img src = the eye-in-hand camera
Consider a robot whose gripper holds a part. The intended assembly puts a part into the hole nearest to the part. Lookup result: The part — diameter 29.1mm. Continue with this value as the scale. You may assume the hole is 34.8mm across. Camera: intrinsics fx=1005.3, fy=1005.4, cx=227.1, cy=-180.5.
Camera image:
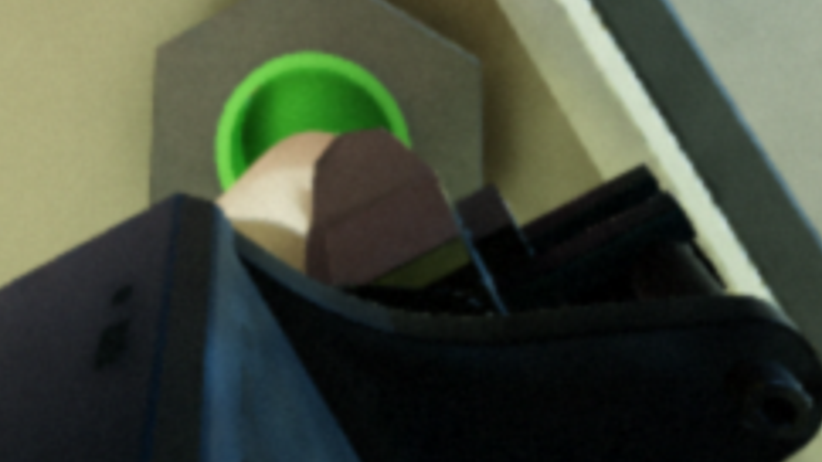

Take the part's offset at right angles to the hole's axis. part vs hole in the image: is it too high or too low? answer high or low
low
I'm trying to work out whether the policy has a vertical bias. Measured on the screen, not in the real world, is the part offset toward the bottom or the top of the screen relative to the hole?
Bottom
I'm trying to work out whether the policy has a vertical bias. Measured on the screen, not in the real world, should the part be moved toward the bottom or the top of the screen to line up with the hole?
Top
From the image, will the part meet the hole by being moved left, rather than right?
Yes
